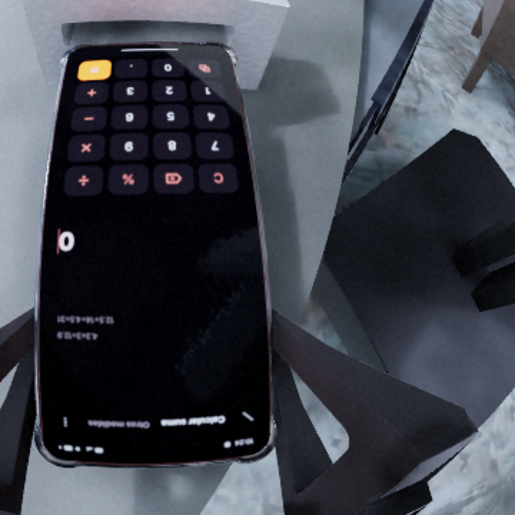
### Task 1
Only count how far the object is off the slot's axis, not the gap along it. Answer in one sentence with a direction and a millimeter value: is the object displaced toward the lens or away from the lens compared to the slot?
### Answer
It is displaced 1.7 mm away from the lens.
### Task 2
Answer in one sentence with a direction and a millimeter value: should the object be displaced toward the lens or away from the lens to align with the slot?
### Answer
It should be displaced 1.7 mm toward the lens.
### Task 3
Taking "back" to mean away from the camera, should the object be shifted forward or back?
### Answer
forward
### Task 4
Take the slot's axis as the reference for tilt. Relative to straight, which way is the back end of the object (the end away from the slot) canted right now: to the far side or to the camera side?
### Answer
Far side
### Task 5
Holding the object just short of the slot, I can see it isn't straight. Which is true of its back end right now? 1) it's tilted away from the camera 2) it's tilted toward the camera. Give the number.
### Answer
1
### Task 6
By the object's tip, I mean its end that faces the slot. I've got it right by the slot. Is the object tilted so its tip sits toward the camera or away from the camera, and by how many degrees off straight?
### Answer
Tip toward the camera, 4°
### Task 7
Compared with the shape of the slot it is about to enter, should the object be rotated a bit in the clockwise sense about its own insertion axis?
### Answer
Yes
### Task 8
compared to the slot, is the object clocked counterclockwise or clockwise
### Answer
counterclockwise
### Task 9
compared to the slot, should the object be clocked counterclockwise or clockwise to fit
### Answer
clockwise
